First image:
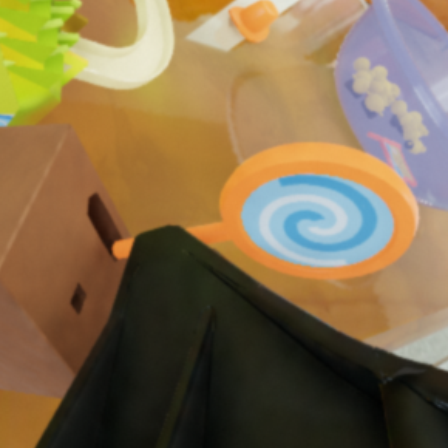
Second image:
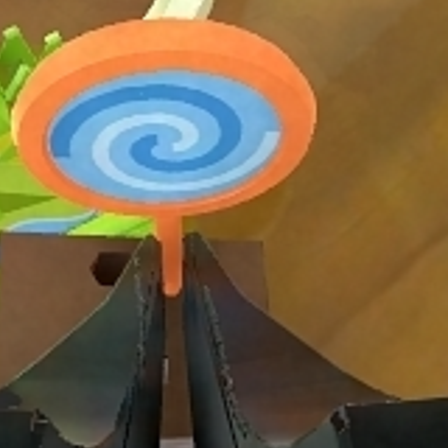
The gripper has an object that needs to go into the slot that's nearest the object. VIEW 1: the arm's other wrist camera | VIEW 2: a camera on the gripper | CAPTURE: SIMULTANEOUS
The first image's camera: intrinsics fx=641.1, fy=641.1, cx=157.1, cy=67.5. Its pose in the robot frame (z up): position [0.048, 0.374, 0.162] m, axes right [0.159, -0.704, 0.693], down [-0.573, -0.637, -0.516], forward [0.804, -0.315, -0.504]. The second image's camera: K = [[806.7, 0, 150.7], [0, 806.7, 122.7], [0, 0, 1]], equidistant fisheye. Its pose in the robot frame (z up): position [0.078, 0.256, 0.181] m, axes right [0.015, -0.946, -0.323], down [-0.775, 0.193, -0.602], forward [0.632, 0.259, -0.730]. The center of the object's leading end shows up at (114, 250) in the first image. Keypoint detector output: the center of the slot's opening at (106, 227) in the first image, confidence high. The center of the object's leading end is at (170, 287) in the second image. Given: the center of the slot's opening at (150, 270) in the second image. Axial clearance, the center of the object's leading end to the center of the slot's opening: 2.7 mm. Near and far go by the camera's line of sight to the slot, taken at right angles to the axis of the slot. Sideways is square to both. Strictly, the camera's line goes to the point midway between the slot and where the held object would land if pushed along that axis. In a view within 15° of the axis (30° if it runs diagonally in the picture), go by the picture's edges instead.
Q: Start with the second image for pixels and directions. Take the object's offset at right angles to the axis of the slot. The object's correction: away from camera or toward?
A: Away from the camera.
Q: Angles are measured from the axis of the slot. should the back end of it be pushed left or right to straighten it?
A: right
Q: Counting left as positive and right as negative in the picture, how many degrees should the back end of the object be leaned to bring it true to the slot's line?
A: -12°
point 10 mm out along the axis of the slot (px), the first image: (140, 228)
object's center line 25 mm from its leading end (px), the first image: (199, 235)
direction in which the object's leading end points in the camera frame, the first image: [-0.85, 0.27, 0.44]
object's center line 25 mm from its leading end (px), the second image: (168, 228)
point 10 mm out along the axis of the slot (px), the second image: (159, 252)
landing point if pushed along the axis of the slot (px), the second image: (167, 291)
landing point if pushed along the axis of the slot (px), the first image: (105, 250)
